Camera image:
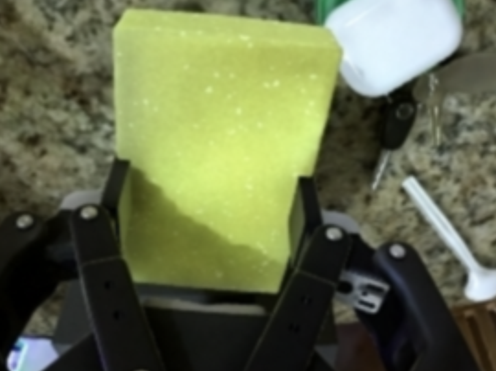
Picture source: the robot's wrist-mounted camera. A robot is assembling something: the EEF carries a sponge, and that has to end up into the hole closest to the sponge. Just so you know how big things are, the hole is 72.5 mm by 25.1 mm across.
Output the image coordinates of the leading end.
(203, 272)
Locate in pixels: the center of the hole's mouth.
(185, 314)
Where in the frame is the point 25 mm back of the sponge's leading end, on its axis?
(207, 233)
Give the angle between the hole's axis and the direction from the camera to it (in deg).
36.9
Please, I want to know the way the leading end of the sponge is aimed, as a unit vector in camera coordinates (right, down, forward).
[-0.09, 0.78, 0.62]
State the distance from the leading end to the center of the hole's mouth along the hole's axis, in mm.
37
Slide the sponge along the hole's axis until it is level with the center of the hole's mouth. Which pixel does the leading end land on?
(210, 319)
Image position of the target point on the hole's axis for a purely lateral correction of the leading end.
(175, 267)
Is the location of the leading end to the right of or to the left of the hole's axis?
right
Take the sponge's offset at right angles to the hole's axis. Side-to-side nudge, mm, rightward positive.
-12 mm
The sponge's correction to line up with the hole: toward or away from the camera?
Away
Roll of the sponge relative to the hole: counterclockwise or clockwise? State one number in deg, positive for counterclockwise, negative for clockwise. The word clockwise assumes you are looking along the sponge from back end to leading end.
0.7
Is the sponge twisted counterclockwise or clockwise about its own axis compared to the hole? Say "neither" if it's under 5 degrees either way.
neither
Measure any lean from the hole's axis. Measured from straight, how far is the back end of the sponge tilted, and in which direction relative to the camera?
3.1°, toward the camera
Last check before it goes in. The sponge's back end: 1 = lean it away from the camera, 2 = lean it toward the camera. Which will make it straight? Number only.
1
